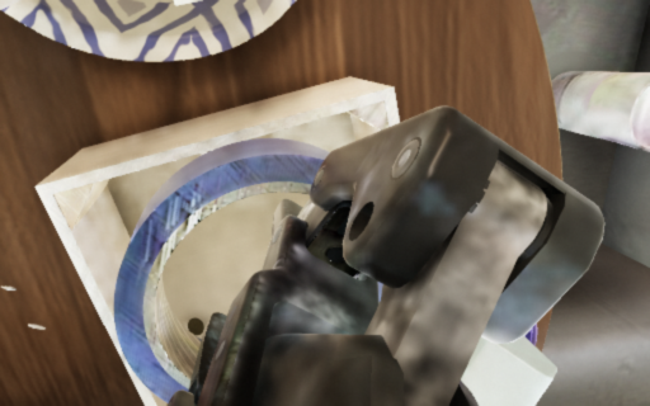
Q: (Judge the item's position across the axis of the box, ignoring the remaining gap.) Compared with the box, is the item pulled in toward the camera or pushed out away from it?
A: Pulled in
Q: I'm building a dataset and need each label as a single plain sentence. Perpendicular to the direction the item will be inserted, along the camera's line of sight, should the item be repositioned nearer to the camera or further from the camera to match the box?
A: It should be repositioned further from the camera.
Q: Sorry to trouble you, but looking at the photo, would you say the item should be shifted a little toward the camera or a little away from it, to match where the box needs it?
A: away
